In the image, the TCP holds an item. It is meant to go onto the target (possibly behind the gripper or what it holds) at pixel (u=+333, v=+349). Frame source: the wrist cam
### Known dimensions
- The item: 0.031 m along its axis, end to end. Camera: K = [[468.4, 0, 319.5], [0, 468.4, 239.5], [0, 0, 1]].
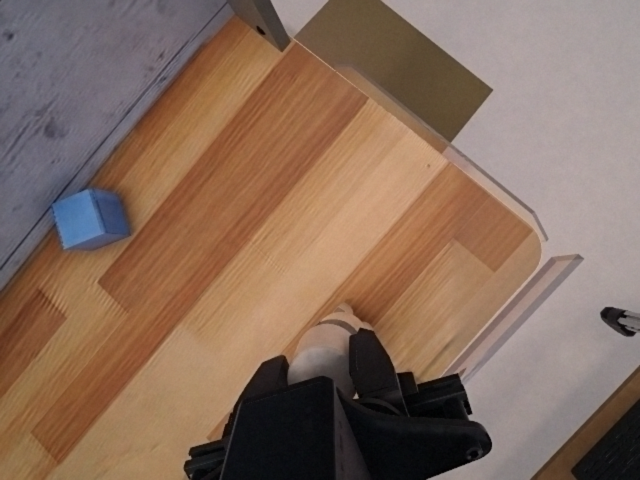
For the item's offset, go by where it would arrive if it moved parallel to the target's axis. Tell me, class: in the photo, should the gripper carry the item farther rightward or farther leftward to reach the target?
It should carry it farther rightward.
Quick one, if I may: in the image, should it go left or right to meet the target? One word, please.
right
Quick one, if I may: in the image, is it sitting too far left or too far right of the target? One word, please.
left
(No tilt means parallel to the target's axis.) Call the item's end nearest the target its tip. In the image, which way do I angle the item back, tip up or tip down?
Tip down
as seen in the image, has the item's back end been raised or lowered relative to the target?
it's been lowered.
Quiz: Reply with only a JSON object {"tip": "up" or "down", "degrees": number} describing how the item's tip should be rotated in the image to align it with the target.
{"tip": "down", "degrees": 9.4}
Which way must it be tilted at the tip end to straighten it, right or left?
right
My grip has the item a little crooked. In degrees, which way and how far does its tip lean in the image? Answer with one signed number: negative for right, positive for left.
4.0°
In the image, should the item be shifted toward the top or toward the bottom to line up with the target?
Toward the top
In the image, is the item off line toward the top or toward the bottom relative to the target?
Toward the bottom
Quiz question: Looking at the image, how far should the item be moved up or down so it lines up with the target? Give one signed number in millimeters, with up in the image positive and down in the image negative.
+1.0 mm
